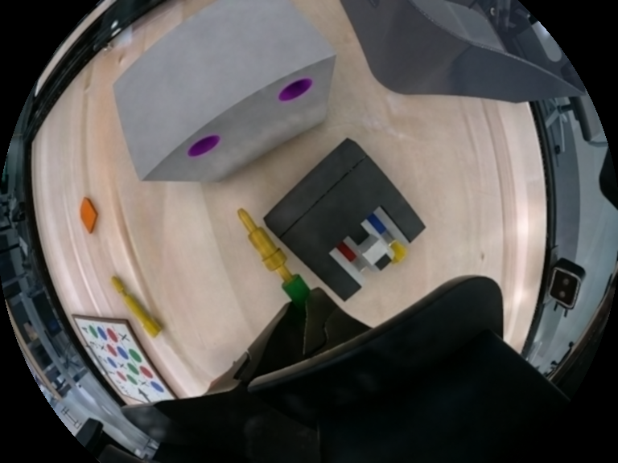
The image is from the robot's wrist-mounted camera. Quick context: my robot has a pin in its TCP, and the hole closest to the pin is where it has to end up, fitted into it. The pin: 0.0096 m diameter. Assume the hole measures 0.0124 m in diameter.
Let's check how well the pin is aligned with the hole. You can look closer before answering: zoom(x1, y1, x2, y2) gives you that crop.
zoom(160, 120, 370, 330)
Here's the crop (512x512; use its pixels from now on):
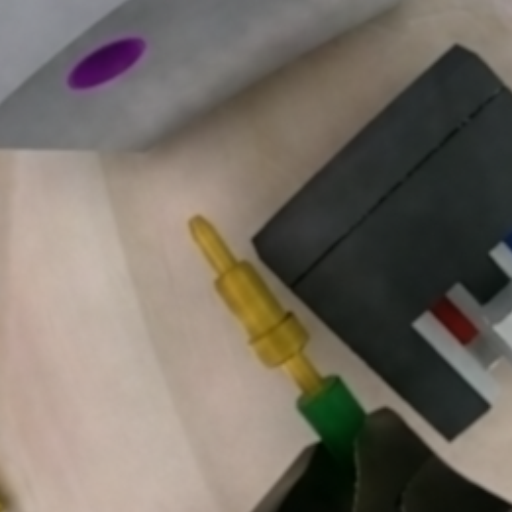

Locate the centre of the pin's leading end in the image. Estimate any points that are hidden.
(192, 217)

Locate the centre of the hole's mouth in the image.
(106, 64)

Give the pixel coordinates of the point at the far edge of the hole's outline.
(113, 77)

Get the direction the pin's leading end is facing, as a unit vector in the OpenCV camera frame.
[-0.55, -0.82, -0.16]

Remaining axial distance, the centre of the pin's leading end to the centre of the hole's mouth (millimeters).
28.6 mm

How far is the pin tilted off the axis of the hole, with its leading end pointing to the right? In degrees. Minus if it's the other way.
-4

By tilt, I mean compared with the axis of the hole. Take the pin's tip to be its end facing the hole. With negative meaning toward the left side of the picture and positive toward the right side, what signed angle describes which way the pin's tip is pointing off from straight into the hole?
-4°

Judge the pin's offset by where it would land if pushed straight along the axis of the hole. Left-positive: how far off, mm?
-0.7 mm

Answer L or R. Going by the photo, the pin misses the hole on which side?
R

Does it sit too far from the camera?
Yes.

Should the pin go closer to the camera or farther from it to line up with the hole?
Closer
